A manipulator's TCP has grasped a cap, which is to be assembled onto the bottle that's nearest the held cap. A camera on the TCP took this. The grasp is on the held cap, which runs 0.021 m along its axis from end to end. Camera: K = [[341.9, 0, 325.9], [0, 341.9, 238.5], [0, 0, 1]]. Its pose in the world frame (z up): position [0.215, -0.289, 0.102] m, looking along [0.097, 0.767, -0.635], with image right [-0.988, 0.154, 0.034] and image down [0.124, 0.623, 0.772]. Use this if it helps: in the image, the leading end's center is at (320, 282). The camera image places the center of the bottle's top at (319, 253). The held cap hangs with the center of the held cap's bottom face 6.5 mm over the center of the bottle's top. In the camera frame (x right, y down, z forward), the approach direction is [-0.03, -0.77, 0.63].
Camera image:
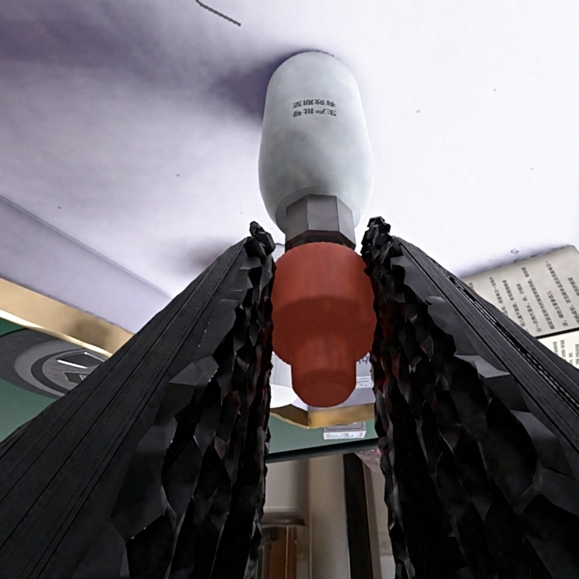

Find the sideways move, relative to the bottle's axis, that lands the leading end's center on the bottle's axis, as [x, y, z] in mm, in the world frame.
[0.0, -0.2, 0.0]

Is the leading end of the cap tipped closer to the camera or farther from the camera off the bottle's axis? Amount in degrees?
farther, 12°

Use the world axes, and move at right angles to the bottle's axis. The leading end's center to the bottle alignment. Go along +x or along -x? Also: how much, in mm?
0.0 mm

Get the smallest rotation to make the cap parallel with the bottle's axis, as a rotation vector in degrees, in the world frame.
[-12, 2, 0]

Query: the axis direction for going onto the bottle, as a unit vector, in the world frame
[0.00, 0.00, -1.00]

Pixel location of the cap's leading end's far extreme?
(321, 316)

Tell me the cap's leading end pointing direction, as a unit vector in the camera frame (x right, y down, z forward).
[-0.04, -0.62, 0.79]

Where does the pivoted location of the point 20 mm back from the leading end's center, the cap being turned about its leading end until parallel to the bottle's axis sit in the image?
(323, 400)
